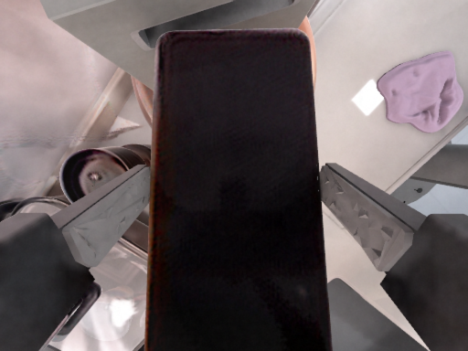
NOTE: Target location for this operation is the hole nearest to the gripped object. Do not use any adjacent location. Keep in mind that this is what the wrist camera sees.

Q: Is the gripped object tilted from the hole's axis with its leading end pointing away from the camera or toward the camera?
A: away

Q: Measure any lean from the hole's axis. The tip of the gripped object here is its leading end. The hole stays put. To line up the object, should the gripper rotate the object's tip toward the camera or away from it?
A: Rotate the tip 21° toward the camera.

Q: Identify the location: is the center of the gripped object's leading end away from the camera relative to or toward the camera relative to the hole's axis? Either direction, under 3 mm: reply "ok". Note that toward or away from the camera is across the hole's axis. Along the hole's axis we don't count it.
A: ok

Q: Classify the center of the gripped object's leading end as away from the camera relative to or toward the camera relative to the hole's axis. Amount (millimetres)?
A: 1 mm away

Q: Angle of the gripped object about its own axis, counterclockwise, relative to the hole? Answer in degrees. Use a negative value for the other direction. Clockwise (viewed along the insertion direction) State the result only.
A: 0

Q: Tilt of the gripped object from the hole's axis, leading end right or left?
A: right

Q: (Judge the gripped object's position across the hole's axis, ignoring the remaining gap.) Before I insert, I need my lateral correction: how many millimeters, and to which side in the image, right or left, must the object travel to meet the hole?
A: 3 mm, left

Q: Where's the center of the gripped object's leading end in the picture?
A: [231, 36]

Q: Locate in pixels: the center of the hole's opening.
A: [220, 17]

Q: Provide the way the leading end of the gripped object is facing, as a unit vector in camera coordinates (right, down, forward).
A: [-0.02, -0.99, 0.10]

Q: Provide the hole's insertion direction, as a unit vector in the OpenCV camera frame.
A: [-0.28, -0.94, -0.22]

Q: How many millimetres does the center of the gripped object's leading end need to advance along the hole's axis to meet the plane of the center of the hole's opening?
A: 9 mm

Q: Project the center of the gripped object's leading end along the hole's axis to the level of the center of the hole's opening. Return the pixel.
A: [226, 15]

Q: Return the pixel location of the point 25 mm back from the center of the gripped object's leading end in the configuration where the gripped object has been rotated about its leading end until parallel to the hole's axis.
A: [244, 86]

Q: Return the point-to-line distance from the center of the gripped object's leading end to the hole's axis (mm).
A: 3
